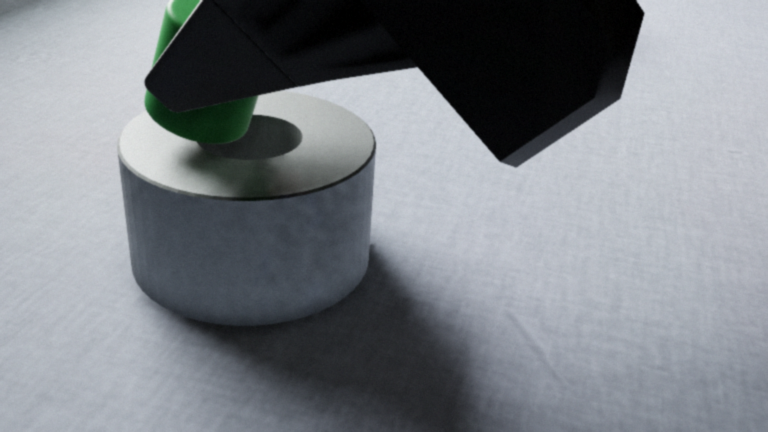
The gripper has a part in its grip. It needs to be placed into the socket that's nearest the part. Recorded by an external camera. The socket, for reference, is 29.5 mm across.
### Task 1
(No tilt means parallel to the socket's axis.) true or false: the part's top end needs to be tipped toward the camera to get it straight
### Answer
false
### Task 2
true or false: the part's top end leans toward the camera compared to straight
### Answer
true
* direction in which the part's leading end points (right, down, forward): [-0.36, 0.76, 0.53]
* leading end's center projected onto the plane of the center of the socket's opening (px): (197, 137)
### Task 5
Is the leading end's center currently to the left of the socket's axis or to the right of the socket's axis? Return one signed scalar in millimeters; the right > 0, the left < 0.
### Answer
-14
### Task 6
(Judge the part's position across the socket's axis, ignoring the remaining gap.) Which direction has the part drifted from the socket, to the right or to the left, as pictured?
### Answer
It has drifted to the left.
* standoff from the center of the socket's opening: 6 mm
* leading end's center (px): (196, 115)
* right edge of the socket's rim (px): (302, 134)
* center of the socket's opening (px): (249, 135)
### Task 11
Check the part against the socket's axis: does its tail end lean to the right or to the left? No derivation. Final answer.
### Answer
right
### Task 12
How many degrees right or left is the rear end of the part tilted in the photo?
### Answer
16° right.
